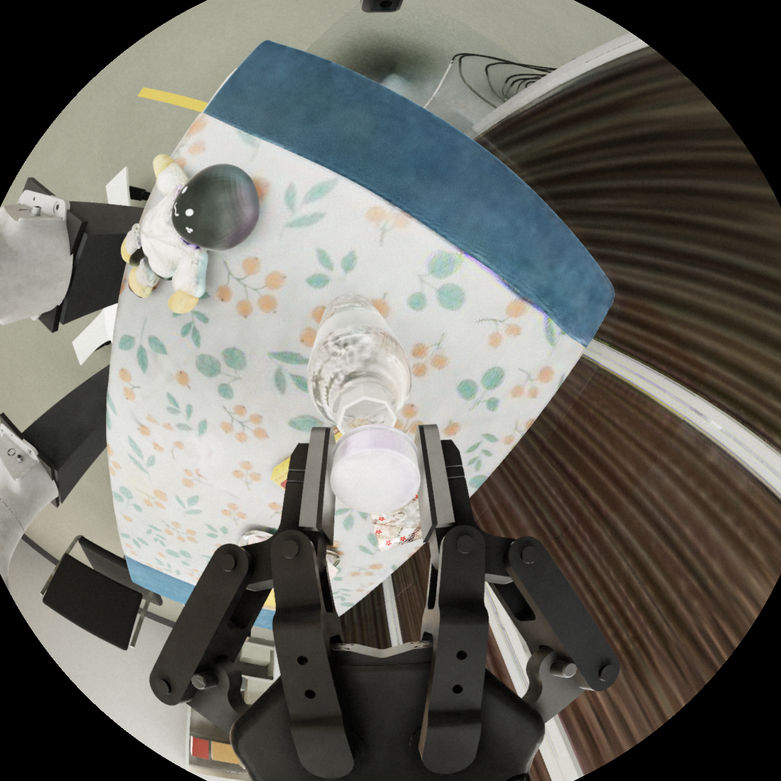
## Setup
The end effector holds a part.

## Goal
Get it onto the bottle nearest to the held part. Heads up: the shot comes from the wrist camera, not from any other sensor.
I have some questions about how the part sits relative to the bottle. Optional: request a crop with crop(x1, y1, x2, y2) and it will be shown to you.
crop(290, 330, 460, 500)
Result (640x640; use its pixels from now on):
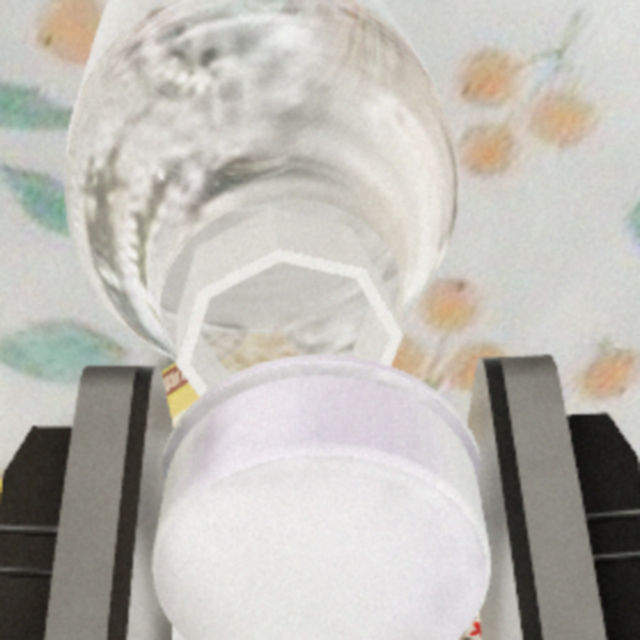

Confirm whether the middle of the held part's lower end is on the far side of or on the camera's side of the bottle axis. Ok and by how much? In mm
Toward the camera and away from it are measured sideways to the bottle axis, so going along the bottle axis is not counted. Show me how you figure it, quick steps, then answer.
Leading end at (321, 489), bottle at (290, 350)
Gap along the axis ≈ 23.1 mm
Pushed straight on, it lands at (298, 361)
Its miss has a component of 11.9 px away from the camera
Scale that way ≈ 7.4 px/mm
Offset = 11.9 / 7.4 = 1.6 mm
Final answer: 1.6 mm to the far side

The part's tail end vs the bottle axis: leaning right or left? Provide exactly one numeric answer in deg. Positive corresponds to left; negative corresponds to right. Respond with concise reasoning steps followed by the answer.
Leading end at (321, 489)
10 mm back along its center line: (322, 559)
If it were straight, that would be at (334, 558)
The difference has a component of 12.0 px left
At about 11.13 px/mm, that's 12.0 / 11.13 = 1.1 mm
Its tail end leans asin(1.1 / 10) = 6° that way, so its leading end points right
Final answer: 6

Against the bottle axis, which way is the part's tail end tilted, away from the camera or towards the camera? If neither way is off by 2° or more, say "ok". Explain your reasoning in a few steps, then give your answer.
If it were straight, the part would be seen about 40° from end-on
It's seen about 39° from end-on
Its tail end leans 40 - 39 = 1° towards the camera, so its leading end points away from the camera
Final answer: ok

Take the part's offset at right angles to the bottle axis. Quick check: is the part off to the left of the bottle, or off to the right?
It's off to the right.

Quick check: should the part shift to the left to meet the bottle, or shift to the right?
It should shift to the left.

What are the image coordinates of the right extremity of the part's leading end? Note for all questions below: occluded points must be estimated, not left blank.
(482, 470)

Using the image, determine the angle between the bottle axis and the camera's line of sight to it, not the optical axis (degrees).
33

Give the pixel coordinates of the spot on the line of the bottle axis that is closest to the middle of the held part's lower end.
(312, 478)

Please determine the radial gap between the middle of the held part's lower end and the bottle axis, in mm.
1.7
